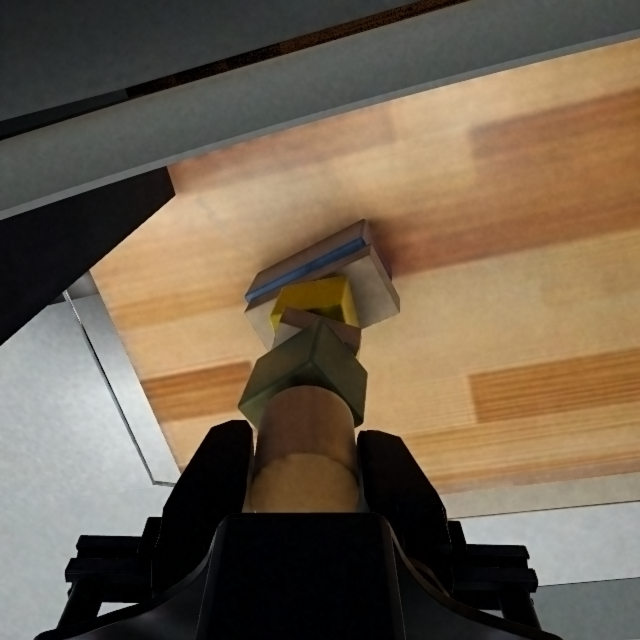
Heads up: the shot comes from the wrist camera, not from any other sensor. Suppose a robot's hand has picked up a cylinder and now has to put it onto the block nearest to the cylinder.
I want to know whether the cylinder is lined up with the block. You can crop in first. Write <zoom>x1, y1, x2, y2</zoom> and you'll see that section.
<zoom>190, 320, 440, 570</zoom>
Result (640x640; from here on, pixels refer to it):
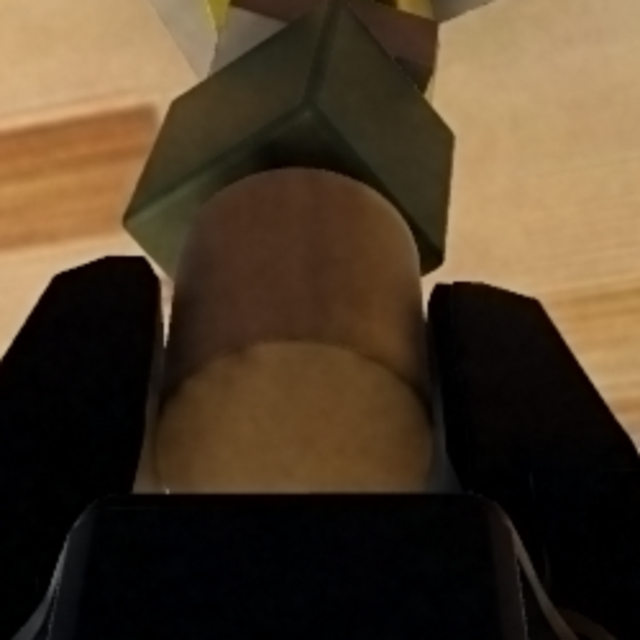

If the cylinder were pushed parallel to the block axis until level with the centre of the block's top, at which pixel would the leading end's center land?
(306, 233)

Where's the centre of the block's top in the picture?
(280, 246)

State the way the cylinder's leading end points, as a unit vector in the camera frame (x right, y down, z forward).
[-0.01, -0.45, 0.89]

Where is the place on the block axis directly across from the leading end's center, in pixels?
(271, 280)

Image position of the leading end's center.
(298, 267)

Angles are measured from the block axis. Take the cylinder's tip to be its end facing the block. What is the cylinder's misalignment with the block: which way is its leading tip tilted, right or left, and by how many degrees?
Left, 7 degrees

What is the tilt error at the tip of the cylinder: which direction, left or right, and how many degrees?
Left, 7°

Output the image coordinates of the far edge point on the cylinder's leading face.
(275, 361)

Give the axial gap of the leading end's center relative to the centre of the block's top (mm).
7.0 mm

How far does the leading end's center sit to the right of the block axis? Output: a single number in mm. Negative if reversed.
2.7

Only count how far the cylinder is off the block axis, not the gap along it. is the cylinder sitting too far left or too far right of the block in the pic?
too far right

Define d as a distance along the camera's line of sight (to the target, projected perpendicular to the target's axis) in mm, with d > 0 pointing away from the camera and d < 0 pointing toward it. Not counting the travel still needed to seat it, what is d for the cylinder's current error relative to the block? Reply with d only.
-2.7

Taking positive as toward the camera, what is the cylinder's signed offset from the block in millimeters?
+2.7 mm

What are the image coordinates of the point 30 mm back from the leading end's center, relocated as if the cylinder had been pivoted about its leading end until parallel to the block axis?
(258, 444)

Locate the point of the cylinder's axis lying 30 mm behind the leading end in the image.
(295, 448)

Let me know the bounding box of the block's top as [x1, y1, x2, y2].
[114, 102, 448, 376]
